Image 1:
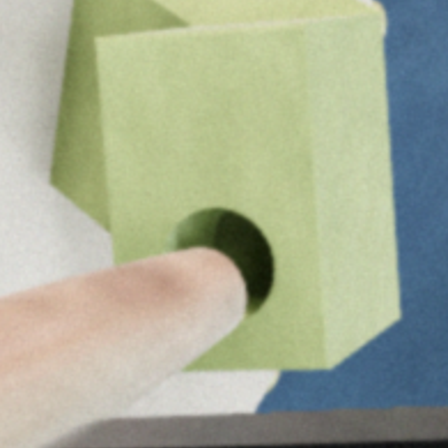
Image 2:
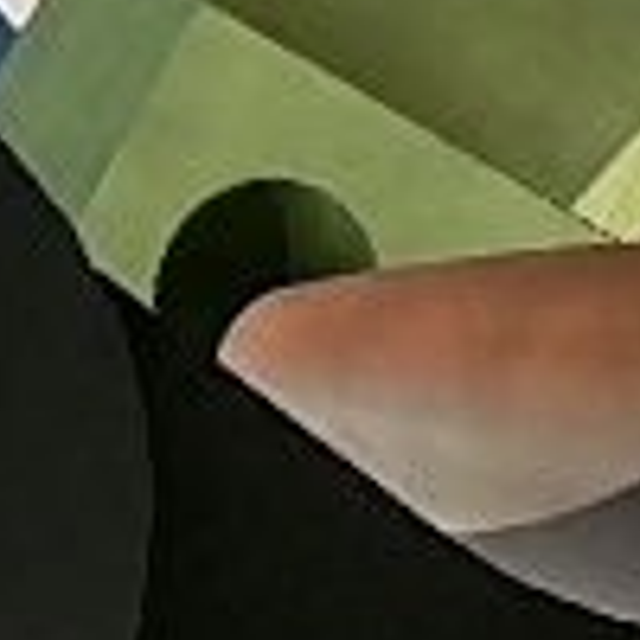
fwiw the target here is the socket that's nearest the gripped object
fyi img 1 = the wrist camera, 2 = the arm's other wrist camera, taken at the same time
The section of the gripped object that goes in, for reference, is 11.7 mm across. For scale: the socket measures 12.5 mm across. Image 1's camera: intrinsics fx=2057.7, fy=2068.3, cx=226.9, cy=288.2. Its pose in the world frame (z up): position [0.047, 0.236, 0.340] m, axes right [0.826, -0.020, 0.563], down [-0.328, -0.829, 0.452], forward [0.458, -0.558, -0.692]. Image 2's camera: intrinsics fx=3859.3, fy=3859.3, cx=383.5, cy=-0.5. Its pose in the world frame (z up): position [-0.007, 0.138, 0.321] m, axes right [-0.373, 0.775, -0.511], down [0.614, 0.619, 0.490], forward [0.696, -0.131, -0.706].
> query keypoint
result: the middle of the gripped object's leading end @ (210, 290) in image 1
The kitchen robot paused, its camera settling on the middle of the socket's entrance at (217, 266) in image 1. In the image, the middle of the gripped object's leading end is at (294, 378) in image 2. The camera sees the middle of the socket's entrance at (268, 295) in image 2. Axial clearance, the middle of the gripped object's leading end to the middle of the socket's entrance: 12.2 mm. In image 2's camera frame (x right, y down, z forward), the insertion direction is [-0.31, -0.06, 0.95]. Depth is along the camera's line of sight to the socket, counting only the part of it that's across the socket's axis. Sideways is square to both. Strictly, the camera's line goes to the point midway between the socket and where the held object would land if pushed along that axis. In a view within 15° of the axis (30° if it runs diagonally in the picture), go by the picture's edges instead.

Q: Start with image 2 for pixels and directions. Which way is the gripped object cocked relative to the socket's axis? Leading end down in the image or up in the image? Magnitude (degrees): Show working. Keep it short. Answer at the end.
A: Leading end at (294, 378)
30 mm back along its center line: (511, 408)
If it were straight, that would be at (494, 487)
The difference has a component of 78.7 px up in the image
At about 23.64 px/mm, that's 78.7 / 23.64 = 3.3 mm
Its rear end leans asin(3.3 / 30) = 6° that way, so its leading end points down in the image
So: 6 deg down

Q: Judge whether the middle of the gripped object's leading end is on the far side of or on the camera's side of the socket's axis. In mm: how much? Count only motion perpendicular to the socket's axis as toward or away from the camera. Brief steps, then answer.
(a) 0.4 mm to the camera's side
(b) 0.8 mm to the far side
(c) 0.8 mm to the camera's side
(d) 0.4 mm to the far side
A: Image 2: leading end at (294, 378), socket at (268, 295)
Image 1: leading end at (210, 290), socket at (217, 266)
Let g be the gap along the axis, d the offset away from image 2's camera, and s the offset downward in image 2
s ≈ 3.2 mm
In image 2 it looks 2.9 mm out along the axis: 0.31 g + 0.95 d - 0.02 s = 2.9
In image 1 it looks 1.7 mm out along the axis: 0.35 g - 0.32 d - 0.88 s = 1.7
Solving: g = 12.1 mm, d = -0.8 mm
So: c
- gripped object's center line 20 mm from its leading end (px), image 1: (118, 332)
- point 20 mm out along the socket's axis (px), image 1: (152, 297)
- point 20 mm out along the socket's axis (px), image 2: (384, 351)
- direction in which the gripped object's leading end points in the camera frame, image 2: [-0.33, 0.05, 0.94]
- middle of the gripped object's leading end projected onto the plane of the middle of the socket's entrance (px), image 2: (228, 342)
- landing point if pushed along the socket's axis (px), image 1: (247, 272)
